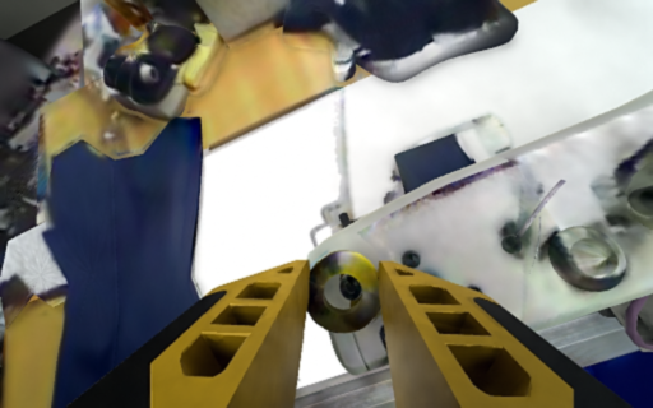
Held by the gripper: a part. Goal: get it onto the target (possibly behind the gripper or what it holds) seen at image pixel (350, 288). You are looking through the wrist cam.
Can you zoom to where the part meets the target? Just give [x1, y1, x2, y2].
[280, 240, 410, 370]
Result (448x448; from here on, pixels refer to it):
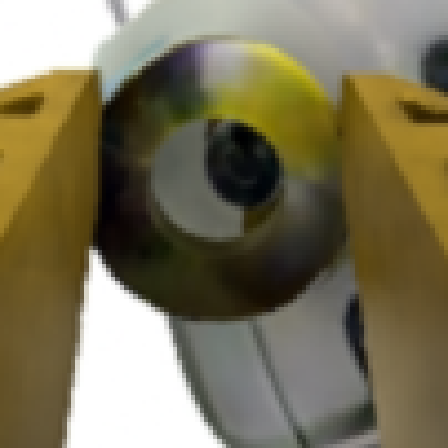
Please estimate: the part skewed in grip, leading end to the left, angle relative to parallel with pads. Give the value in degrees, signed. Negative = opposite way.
0
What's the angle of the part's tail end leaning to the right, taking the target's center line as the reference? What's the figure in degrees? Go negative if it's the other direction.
4
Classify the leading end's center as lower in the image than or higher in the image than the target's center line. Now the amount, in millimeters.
0 mm
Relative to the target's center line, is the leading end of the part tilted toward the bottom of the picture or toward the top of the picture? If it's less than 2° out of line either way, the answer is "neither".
Up
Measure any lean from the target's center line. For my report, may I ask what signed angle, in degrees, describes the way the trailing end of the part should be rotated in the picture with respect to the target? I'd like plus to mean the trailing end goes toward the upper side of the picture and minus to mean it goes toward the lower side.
+12°
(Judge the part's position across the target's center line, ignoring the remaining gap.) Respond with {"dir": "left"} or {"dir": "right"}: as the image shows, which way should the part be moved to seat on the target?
{"dir": "right"}
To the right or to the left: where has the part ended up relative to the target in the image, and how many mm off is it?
To the left, 4 mm
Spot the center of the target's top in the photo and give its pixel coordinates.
(243, 166)
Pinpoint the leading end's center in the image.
(214, 170)
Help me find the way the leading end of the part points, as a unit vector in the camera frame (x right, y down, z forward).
[0.09, 0.01, 1.00]
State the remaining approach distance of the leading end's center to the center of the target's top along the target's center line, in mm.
Can't tell exactly when looking along the axis: about 0 to 10 mm. A side view would help.
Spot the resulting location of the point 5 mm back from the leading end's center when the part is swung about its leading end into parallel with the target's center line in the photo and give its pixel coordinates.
(210, 177)
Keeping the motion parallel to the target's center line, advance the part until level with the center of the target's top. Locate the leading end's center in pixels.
(217, 163)
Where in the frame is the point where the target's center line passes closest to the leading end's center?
(241, 172)
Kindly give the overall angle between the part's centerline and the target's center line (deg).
12°
